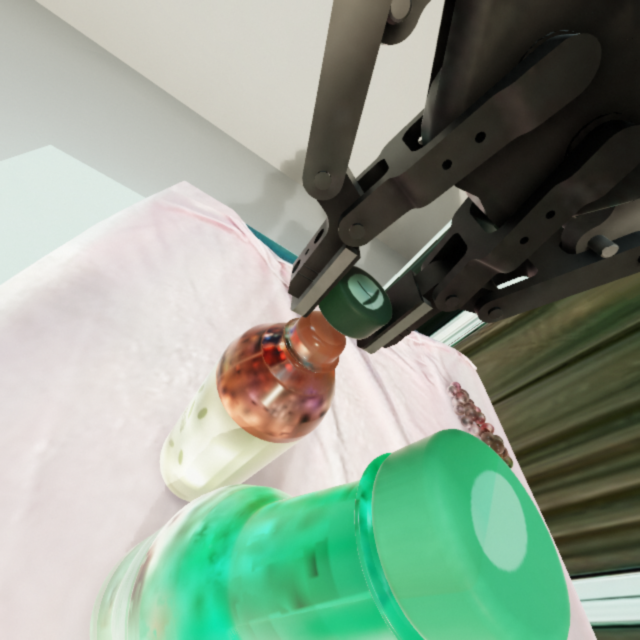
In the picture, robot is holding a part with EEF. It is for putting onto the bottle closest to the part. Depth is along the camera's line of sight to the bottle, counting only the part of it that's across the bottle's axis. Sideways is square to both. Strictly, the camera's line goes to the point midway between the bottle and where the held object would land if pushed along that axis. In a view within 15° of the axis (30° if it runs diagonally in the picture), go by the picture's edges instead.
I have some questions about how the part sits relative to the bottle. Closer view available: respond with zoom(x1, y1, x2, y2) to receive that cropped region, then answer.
zoom(290, 250, 400, 360)
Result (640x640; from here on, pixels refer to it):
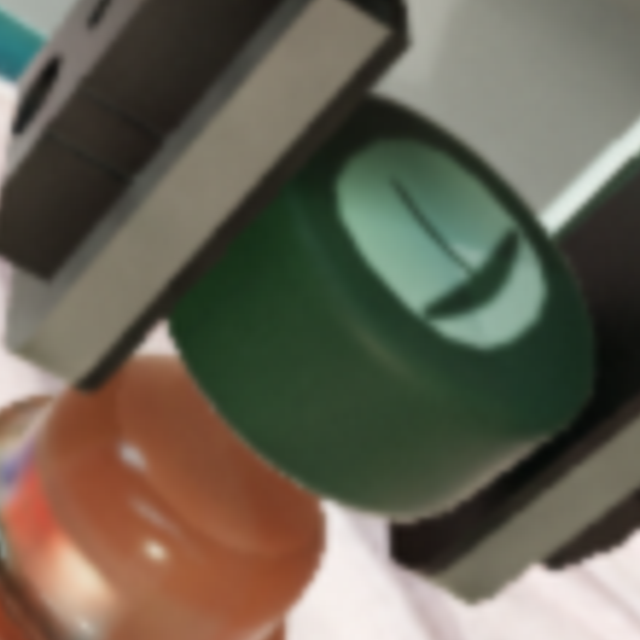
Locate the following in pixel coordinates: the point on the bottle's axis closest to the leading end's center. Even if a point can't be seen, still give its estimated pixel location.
(313,358)
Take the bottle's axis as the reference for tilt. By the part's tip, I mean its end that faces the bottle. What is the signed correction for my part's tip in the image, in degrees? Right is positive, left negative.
4.2°
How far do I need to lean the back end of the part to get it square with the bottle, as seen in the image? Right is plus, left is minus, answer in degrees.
-4.2°
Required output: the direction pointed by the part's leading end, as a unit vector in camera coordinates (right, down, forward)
[-0.57, 0.52, 0.64]
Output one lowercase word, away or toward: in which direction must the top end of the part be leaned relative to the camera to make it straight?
away
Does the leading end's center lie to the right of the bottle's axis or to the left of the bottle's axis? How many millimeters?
Left, 1 mm
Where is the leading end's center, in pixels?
(308,354)
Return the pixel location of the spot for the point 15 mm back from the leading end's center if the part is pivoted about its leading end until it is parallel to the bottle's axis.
(434,223)
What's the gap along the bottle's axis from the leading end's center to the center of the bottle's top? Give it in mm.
11 mm
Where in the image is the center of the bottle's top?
(228,446)
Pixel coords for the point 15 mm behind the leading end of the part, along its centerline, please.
(438,240)
